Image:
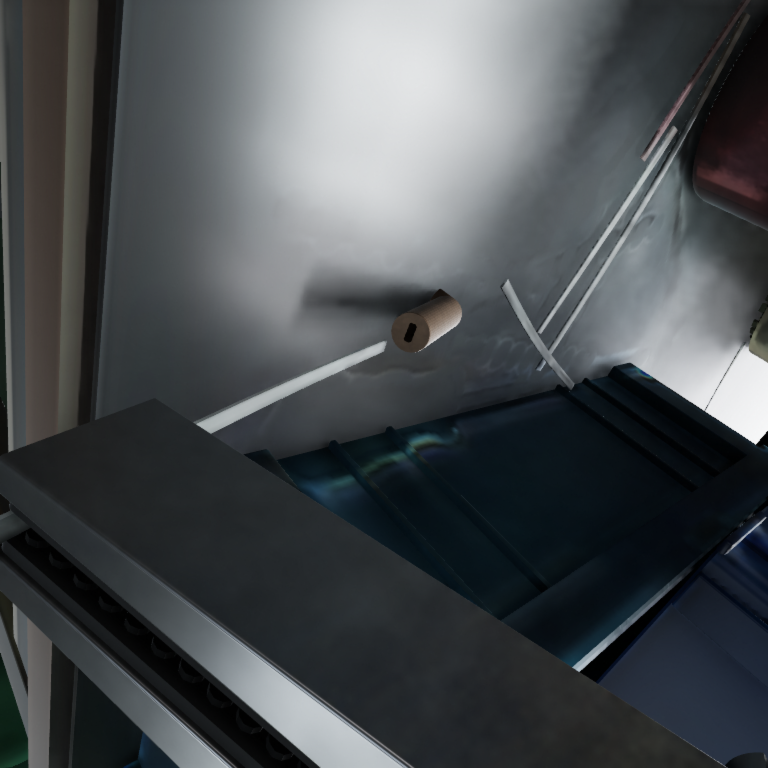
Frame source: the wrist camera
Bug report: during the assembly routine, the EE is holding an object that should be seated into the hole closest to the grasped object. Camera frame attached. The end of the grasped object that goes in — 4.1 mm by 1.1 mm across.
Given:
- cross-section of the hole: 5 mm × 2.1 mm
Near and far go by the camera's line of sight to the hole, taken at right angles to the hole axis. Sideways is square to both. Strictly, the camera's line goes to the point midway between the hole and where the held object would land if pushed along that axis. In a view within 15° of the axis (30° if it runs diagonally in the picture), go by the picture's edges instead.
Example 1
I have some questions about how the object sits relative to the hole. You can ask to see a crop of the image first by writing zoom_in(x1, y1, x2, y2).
zoom_in(340, 300, 440, 400)
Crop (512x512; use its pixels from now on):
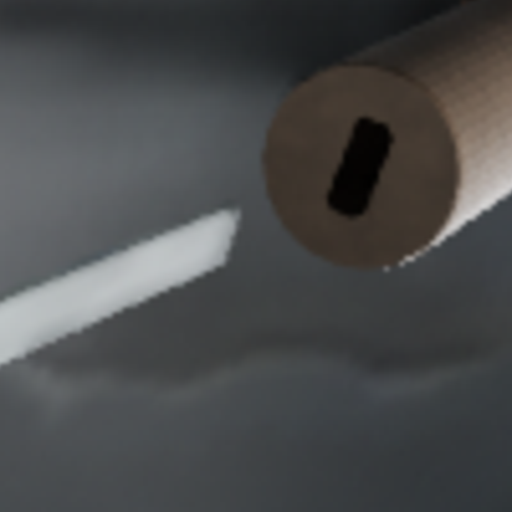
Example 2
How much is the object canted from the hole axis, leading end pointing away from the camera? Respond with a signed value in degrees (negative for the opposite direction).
-4
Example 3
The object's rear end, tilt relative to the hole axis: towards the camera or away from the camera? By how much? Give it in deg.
4 deg away
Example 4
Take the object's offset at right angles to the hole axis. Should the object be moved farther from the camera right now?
No
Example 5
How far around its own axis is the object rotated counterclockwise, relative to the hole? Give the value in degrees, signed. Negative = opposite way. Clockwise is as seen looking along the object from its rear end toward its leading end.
2
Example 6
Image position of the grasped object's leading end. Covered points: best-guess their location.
(223, 233)
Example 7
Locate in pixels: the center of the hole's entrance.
(360, 168)
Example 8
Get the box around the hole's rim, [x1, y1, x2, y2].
[326, 116, 392, 218]
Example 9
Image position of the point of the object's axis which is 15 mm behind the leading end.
(89, 299)
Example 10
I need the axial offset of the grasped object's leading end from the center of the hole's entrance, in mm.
1.2
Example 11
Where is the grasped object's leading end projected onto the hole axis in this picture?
(352, 172)
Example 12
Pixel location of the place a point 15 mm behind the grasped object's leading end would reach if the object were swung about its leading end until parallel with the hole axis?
(111, 296)
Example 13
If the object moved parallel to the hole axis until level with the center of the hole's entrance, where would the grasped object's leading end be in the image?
(231, 228)
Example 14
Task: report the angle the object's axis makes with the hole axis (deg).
4
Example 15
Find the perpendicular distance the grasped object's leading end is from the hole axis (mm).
7.5
